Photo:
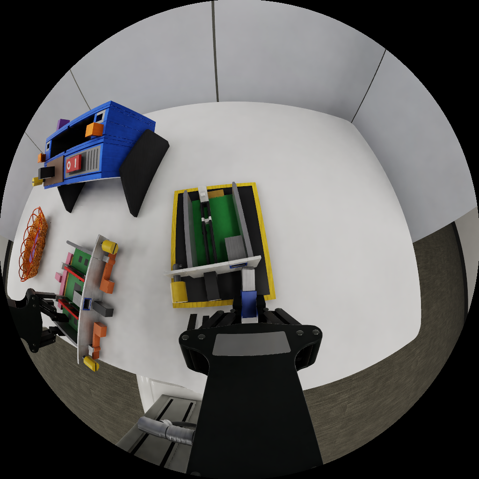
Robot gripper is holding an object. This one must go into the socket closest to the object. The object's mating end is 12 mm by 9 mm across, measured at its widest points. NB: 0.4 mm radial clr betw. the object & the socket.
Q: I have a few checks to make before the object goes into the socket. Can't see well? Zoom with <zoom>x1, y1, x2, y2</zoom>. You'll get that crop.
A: <zoom>200, 220, 300, 320</zoom>
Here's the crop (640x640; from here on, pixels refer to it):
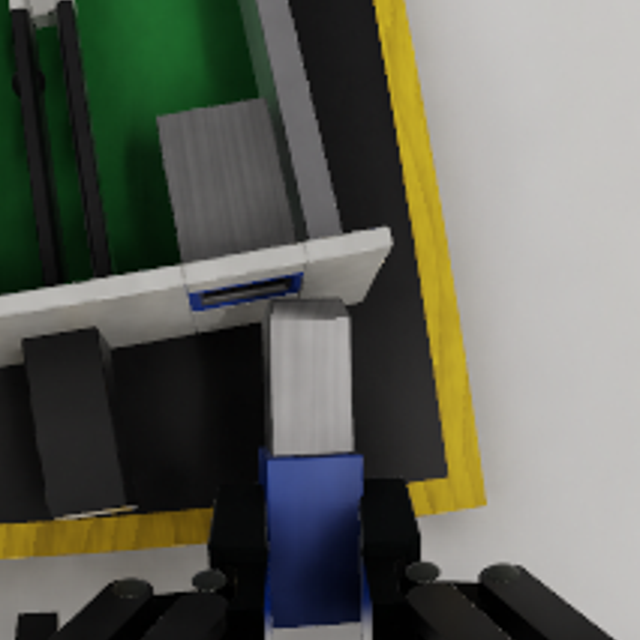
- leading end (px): [304, 298]
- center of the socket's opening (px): [245, 293]
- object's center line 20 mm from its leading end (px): [308, 431]
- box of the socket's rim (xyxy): [199, 277, 291, 308]
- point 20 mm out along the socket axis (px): [272, 424]
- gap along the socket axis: 2.5 mm
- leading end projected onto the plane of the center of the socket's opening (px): [301, 282]
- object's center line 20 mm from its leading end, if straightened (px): [332, 429]

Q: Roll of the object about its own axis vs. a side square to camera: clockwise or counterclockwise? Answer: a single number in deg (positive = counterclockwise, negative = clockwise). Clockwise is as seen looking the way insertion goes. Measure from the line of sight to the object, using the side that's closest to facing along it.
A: -8

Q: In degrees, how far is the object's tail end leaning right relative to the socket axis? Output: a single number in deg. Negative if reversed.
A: -10

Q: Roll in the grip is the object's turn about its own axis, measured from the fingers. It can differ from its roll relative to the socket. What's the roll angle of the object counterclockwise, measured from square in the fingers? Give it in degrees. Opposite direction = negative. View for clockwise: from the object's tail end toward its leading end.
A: -7

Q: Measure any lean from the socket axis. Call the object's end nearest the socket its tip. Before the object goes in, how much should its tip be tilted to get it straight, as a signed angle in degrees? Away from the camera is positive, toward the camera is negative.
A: +12°

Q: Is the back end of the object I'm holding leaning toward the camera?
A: No.
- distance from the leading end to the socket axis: 8.4 mm
